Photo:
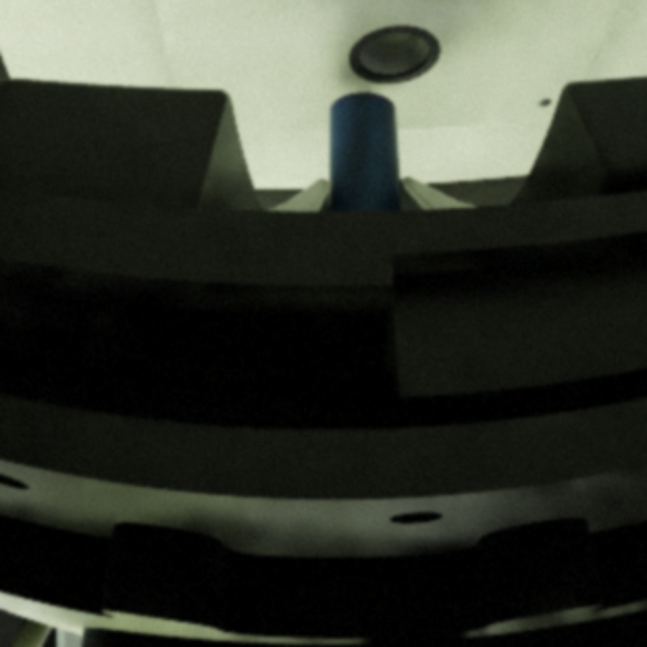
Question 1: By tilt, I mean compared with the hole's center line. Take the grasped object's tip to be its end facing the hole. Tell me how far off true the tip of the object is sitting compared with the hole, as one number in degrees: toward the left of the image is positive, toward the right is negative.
-4°
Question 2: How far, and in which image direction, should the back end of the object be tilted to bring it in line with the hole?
4° to the right
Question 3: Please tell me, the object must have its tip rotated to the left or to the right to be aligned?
To the left.
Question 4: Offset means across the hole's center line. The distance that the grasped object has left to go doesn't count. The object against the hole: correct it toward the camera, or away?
toward the camera
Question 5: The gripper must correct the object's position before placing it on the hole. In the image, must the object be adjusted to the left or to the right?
To the right
